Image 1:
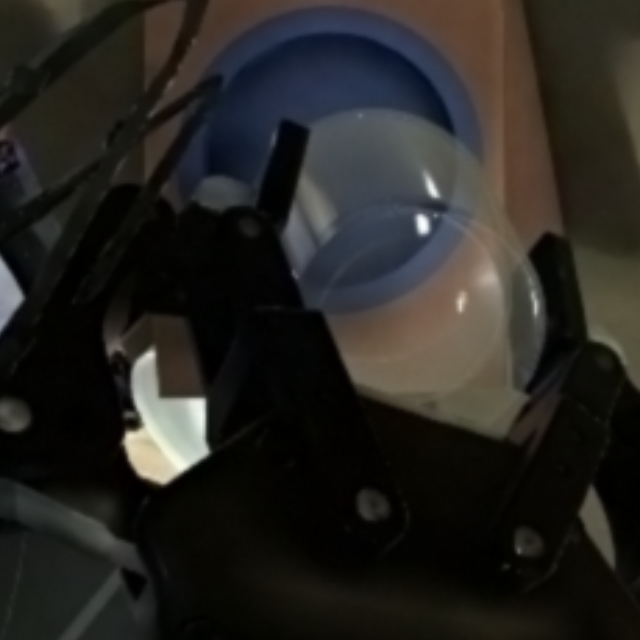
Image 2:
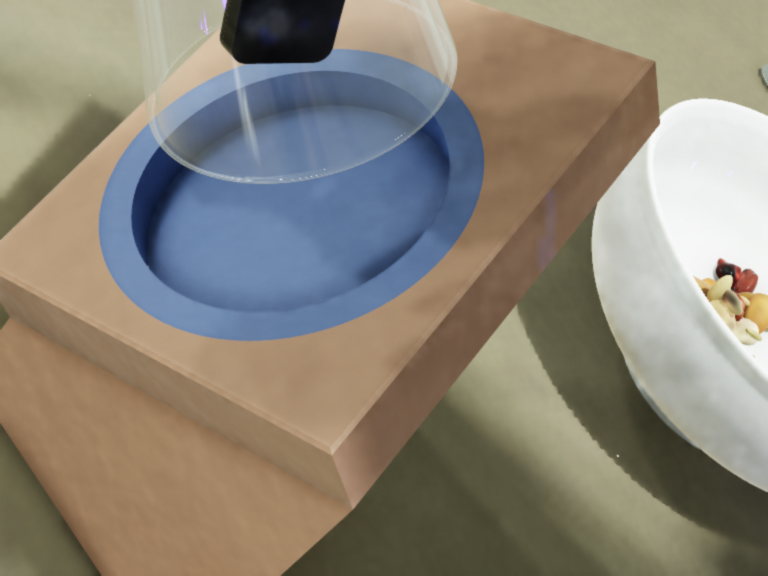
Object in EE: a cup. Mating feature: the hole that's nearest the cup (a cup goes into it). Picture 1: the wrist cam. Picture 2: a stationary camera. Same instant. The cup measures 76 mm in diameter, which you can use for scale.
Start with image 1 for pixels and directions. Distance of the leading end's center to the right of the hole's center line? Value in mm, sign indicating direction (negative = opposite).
12.0
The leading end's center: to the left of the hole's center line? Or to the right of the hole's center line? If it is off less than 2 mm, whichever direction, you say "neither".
right
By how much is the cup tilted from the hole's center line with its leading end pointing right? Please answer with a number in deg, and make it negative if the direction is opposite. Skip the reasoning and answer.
-2.5
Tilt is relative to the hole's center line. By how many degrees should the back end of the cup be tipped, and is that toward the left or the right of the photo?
2.5°, toward the left.
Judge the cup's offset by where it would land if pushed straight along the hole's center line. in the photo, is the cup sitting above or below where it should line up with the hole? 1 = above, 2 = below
2
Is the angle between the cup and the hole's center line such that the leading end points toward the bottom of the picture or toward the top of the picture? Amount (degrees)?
5.6° up
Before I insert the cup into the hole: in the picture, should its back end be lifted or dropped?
Lifted
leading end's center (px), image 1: x=372, y=240
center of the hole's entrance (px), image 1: x=330, y=160
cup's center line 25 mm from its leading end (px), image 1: x=383, y=260
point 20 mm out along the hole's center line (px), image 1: x=330, y=162
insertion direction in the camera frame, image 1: [-0.16, -0.06, 0.99]
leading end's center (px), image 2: x=301, y=81
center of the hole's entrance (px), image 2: x=288, y=183
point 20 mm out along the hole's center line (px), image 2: x=267, y=123
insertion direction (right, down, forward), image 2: [0.19, 0.63, 0.75]
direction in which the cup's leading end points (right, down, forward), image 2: [0.17, 0.71, 0.69]
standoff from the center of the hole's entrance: 8.2 mm
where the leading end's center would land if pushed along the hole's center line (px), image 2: x=309, y=106
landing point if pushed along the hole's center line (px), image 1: x=370, y=236
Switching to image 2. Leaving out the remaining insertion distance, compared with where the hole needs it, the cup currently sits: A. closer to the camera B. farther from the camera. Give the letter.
B
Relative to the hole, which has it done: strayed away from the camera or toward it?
away
